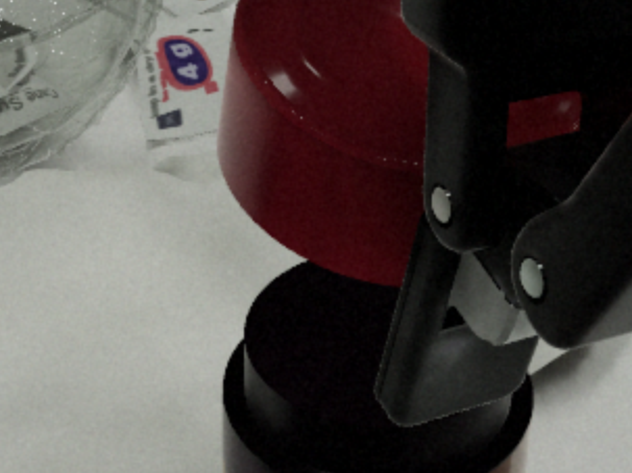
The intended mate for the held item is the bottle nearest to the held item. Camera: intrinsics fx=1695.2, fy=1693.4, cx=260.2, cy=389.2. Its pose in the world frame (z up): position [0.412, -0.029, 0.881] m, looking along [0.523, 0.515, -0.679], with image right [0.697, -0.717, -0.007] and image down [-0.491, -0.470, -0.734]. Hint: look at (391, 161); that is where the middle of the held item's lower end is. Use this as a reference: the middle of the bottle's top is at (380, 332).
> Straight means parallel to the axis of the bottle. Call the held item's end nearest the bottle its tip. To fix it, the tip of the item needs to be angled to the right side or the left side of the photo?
It needs to be angled to the right side.

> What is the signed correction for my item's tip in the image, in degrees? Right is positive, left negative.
8.6°

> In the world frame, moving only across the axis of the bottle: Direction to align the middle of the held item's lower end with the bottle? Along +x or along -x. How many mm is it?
0 mm

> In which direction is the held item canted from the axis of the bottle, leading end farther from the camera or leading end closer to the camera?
farther

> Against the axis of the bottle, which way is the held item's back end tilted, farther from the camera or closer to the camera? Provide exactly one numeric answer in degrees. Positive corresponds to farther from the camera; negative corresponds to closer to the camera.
-6.3

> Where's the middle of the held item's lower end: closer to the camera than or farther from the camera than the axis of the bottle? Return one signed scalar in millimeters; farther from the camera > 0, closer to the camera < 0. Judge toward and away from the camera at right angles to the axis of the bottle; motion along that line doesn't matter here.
0

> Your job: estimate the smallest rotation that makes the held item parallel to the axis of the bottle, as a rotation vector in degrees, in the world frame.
[-11, -1, 0]

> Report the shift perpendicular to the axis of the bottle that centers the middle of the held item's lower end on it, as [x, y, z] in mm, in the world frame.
[-0.1, 0.3, 0.0]

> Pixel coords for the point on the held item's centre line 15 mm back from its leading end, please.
(413, 78)

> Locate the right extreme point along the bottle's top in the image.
(519, 340)

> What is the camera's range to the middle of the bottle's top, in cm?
26.1 cm

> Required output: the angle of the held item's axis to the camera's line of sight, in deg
49.2

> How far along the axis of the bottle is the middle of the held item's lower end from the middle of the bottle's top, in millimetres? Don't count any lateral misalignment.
32 mm

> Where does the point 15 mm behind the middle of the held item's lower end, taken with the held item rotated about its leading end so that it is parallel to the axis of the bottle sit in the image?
(396, 69)

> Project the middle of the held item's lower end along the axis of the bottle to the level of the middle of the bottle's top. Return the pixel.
(382, 333)
